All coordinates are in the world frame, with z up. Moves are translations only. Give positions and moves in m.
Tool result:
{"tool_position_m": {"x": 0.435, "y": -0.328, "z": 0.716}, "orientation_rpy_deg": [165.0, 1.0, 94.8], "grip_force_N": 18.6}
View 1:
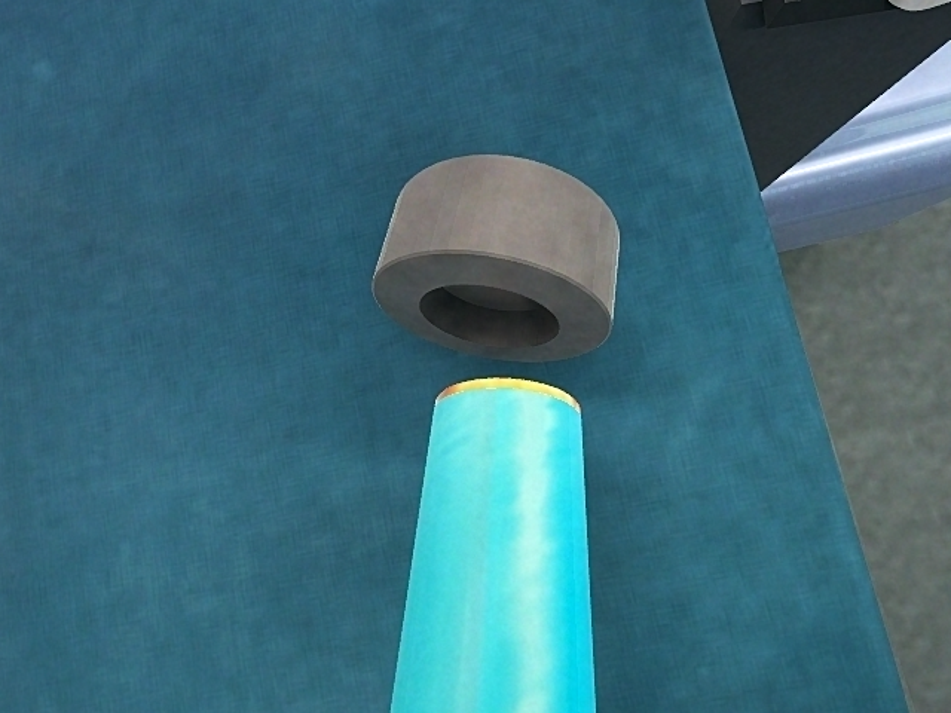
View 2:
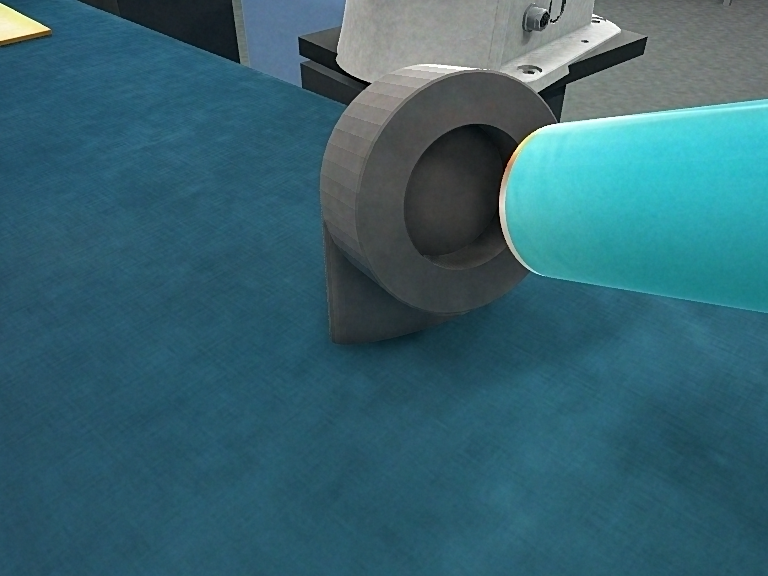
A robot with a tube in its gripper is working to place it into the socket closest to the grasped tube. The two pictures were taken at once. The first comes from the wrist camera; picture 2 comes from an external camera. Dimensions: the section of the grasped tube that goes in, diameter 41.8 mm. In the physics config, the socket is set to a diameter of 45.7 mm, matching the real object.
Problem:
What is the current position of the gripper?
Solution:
{"x": 0.435, "y": -0.328, "z": 0.716}
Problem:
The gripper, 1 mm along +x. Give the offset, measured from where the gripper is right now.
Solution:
{"x": 0.001, "y": 0.000, "z": 0.000}
